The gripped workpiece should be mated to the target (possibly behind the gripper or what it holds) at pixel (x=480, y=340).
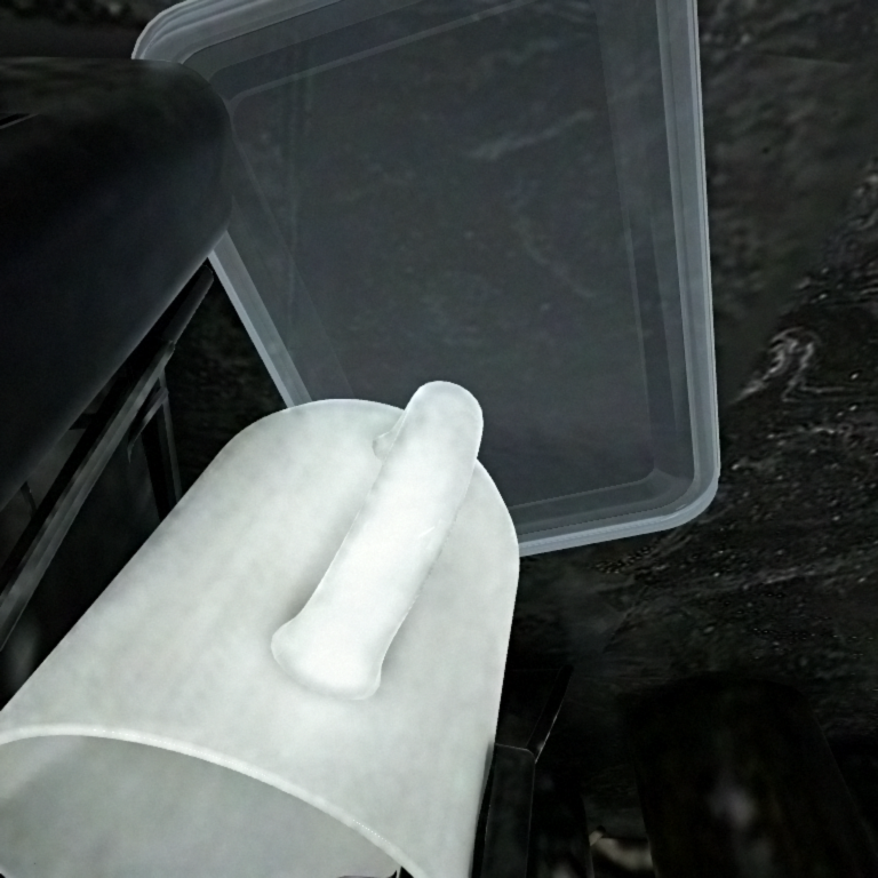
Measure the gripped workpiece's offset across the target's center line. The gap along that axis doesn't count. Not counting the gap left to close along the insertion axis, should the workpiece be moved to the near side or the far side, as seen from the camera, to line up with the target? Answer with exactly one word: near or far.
near
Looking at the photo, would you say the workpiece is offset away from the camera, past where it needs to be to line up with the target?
Yes
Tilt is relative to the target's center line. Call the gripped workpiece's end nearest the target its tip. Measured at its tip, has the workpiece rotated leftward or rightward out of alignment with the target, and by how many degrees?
Rightward, 11.2°
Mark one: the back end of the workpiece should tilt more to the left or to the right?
right
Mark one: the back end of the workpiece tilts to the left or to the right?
left
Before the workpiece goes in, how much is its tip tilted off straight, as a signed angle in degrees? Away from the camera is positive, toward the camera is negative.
+5.2°
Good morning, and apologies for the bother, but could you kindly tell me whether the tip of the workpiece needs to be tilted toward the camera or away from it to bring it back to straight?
Toward
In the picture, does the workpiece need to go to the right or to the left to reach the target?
It needs to go to the right.
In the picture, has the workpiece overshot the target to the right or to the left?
It has overshot to the left.
